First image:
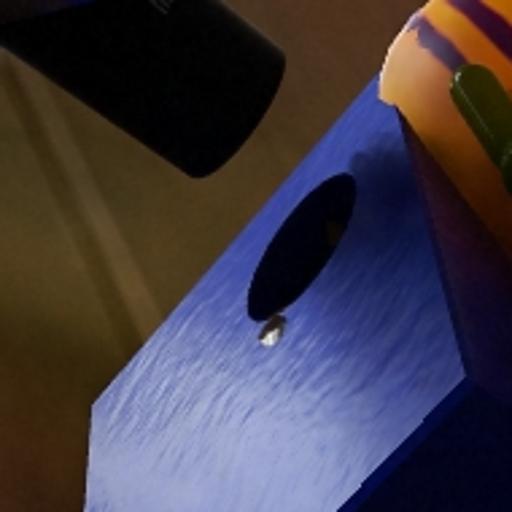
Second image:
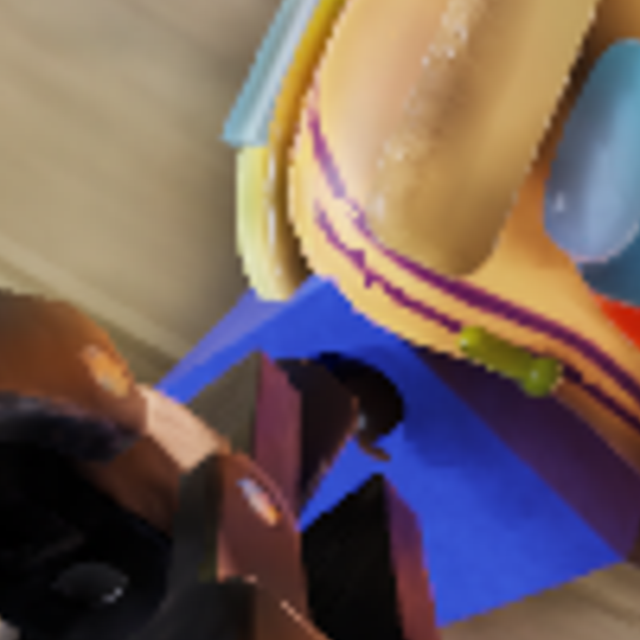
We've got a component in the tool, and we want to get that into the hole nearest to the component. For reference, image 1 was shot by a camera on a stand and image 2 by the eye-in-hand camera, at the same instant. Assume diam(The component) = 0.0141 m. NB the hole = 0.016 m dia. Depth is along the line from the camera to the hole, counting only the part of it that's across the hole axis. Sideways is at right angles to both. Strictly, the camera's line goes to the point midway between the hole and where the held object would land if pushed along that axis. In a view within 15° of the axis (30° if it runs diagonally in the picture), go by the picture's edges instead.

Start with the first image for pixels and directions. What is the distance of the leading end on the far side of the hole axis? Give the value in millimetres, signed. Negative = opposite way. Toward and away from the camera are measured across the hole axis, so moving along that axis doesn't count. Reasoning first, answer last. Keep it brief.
The first image: leading end at (240, 115), hole at (300, 247)
The second image: leading end at (309, 398), hole at (350, 397)
Let g be the gap along the axis, d the offset away from the first image's camera, and s the offset downward in the first image
s ≈ -6.5 mm
In the first image it looks 9.9 mm out along the axis: 0.95 g + 0.3 d + 0.01 s = 9.9
In the second image it looks -4.4 mm across the axis (right is positive): -1.0 d = -4.4
Solving: g = 9.1 mm, d = 4.4 mm
Final answer: 4.4
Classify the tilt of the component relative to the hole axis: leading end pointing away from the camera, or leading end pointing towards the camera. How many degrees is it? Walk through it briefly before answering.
Leading end at (240, 115)
10 mm back along its center line: (133, 36)
If it were straight, that would be at (132, 37)
The difference has a component of 0.1 px away from the camera
At about 2.42 px/mm, that's 0.1 / 2.42 = 0.0 mm
Its rear end leans asin(0.0 / 10) = 0° that way
Final answer: 0 degrees
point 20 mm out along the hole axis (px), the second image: (286, 501)
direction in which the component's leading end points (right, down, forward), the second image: [0.46, -0.53, 0.71]
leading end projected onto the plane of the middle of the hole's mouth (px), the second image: (338, 353)
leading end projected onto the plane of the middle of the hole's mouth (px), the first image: (327, 179)
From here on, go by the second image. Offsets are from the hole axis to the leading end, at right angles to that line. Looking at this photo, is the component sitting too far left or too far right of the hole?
It's sitting too far left.
